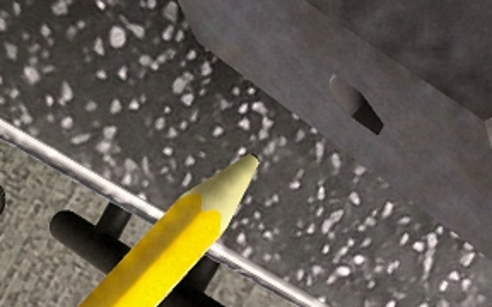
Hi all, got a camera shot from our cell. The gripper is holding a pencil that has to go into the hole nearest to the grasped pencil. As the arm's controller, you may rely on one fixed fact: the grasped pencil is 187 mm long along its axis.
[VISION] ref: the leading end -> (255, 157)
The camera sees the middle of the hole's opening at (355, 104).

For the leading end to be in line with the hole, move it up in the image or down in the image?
Down
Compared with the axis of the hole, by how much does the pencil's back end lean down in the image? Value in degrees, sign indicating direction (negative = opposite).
+4
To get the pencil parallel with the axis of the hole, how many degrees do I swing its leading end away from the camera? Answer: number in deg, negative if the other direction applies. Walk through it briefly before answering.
If it were straight, the pencil would be seen about 78° from end-on
It's seen about 68° from end-on
Its back end leans 78 - 68 = 10° toward the camera, so its leading end points away from the camera
Final answer: -10
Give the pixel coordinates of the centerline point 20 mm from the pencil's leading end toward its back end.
(154, 266)
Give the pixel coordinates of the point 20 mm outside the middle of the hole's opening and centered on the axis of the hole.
(246, 206)
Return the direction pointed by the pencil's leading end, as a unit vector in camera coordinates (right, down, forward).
[0.64, -0.67, 0.37]
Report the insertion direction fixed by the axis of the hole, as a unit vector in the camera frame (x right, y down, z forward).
[0.73, -0.66, 0.20]
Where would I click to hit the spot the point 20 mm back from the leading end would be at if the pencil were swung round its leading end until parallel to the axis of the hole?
(141, 261)
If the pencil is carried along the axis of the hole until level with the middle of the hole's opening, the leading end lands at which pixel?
(336, 82)
